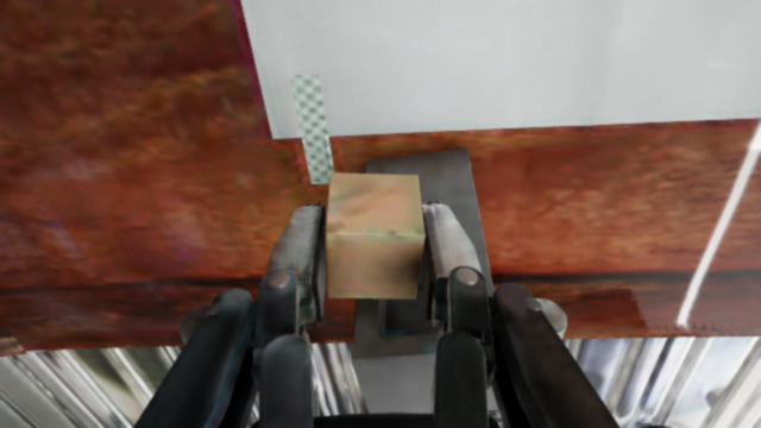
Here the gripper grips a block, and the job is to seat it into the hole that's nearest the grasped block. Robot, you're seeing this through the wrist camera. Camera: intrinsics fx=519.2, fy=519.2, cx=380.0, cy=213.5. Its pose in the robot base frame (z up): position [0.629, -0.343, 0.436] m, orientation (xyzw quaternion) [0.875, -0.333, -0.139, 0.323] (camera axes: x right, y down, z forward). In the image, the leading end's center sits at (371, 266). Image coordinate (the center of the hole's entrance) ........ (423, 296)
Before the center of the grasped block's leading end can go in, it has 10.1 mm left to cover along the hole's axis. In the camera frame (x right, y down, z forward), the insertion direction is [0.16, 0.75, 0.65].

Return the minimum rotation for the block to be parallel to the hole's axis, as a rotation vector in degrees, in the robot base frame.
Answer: [0, 0, 12]

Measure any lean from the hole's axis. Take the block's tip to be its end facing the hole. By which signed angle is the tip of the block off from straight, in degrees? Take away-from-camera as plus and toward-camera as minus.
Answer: +2.5°

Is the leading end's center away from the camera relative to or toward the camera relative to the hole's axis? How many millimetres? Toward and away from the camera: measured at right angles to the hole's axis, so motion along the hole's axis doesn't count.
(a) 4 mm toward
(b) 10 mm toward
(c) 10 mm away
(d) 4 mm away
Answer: c

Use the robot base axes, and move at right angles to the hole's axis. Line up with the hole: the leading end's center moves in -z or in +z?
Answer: +z

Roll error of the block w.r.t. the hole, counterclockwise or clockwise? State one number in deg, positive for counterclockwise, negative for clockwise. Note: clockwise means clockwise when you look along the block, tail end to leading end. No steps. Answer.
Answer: 2.3

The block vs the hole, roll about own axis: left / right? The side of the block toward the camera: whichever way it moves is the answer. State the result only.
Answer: right
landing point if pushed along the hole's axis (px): (376, 284)

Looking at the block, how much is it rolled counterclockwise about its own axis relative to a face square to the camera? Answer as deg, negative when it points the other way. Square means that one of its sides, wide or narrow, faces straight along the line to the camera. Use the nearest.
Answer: 2.7
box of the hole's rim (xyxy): [377, 258, 474, 337]

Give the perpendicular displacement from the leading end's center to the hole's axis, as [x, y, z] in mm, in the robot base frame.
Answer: [14.5, -9.4, 7.2]

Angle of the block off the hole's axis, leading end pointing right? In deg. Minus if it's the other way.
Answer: -11.9

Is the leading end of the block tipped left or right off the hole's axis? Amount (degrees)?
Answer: 11.9° left
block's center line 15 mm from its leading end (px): (373, 235)
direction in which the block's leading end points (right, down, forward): [-0.05, 0.74, 0.67]
